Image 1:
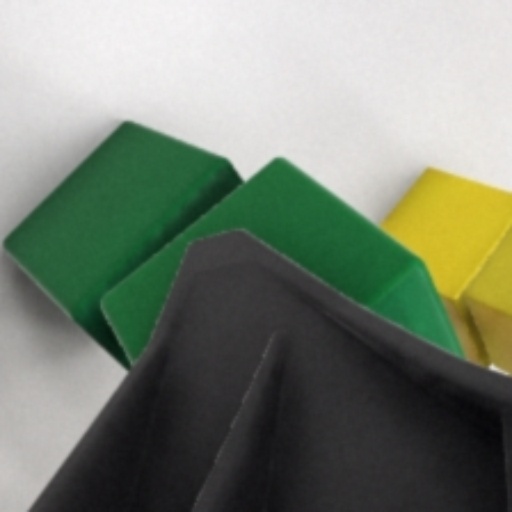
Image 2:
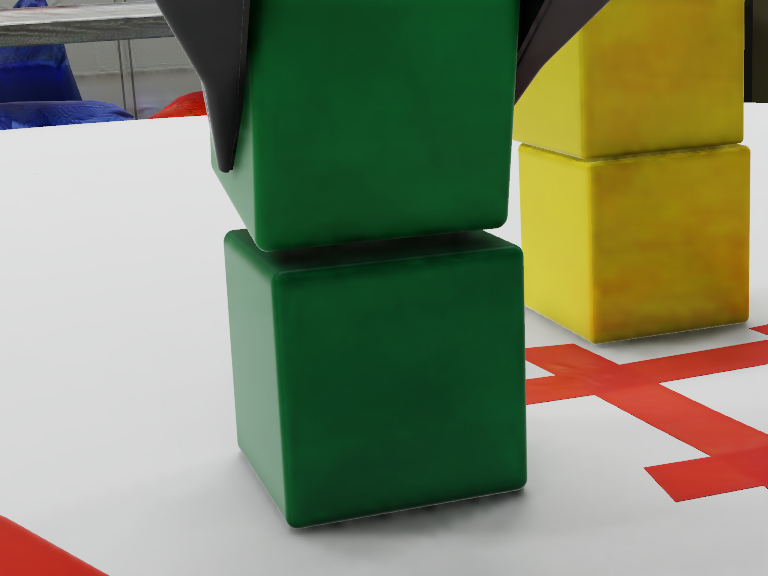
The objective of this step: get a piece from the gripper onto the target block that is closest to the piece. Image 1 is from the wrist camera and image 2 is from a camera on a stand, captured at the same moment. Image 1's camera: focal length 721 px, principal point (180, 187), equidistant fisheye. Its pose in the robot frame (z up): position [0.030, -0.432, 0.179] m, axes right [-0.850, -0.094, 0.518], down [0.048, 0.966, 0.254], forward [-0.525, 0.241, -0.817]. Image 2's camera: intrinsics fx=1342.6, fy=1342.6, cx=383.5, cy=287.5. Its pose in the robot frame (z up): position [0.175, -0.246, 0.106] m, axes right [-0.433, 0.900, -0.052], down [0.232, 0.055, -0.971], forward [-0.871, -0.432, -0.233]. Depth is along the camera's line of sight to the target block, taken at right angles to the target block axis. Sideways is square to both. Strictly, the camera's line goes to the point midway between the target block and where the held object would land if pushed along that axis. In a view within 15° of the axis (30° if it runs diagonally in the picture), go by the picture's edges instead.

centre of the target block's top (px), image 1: (209, 302)
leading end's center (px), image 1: (240, 294)
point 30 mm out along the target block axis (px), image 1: (290, 357)
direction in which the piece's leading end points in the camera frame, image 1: [-0.38, -0.39, 0.84]
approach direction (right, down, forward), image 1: [-0.52, -0.25, 0.82]
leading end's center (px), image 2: (352, 200)
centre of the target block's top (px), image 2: (364, 235)
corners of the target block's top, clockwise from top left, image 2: (222, 228), (437, 205), (524, 243), (274, 273)
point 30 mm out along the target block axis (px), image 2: (356, 86)
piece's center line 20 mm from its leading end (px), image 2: (352, 105)
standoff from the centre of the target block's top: 6.5 mm
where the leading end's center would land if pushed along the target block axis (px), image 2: (354, 231)
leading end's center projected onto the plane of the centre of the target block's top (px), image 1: (224, 284)
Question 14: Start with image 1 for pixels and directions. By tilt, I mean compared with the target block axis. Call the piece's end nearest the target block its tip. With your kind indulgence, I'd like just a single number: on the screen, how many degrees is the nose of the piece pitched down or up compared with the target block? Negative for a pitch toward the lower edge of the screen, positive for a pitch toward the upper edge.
+11°
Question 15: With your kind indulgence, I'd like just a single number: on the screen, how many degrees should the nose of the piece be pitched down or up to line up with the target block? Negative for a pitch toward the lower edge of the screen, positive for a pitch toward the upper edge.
-11°
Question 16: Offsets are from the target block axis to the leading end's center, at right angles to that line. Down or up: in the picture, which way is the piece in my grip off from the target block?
up
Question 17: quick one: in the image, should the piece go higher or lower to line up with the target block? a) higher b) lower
b
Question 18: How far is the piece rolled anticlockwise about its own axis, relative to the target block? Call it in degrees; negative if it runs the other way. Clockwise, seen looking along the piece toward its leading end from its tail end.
-1
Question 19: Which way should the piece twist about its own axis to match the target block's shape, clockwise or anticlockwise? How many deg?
1° anticlockwise
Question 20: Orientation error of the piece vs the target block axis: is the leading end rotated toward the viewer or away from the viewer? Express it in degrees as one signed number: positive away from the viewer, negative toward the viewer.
2
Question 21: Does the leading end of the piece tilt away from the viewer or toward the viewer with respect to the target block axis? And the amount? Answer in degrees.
2° away
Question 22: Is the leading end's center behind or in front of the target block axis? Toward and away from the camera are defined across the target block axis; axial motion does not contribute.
behind
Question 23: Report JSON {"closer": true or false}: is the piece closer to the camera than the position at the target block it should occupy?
{"closer": false}
